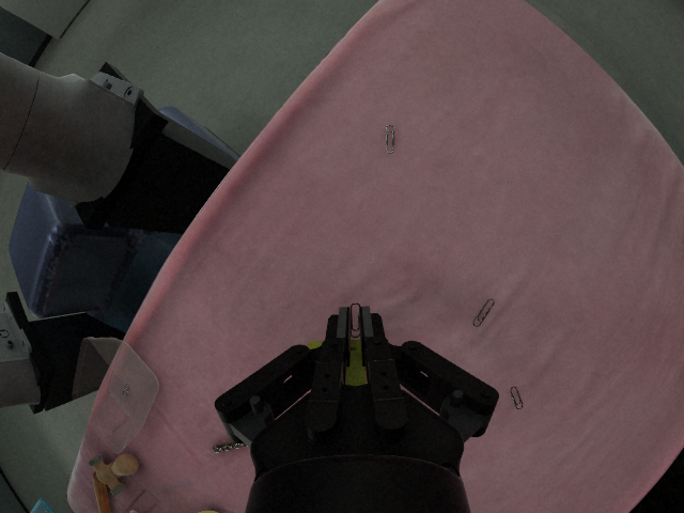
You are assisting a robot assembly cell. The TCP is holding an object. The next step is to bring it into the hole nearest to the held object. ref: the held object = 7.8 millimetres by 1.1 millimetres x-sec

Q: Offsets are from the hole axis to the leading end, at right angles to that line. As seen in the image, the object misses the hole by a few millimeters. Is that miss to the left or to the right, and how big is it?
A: To the right, 5.7 mm
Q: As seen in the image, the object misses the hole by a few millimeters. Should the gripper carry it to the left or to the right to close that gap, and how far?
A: To the left, 5.7 mm
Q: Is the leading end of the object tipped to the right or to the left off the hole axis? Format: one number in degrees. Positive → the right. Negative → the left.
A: -4.6
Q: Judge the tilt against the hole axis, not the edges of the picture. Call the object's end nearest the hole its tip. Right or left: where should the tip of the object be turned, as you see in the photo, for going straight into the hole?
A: right
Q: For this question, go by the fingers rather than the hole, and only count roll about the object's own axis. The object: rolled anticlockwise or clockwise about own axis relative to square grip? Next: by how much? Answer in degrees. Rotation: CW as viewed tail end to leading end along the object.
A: Hard to tell from this view: somewhere between 5.0 degrees clockwise and 31.0 degrees anticlockwise. I'd look again from closer, or from another side.
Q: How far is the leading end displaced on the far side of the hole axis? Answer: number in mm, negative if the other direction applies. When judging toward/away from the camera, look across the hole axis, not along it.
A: 8.8
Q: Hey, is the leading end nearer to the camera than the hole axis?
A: No
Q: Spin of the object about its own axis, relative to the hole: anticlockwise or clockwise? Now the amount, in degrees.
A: Unclear from this view: probably between 0.0 degrees and 35.0 degrees anticlockwise. A closer look or another angle would help.
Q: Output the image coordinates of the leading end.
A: [355, 337]
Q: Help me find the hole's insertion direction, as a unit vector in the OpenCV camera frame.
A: [0.13, 0.92, 0.36]
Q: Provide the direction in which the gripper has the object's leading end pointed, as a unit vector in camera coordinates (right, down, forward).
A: [0.05, 0.93, 0.36]
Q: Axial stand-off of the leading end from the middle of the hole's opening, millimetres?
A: 2.3 mm
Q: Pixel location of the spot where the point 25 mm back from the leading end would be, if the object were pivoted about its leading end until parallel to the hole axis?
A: [351, 307]
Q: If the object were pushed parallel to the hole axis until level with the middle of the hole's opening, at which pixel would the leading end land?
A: [356, 340]
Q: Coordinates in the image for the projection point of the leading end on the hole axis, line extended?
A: [348, 346]
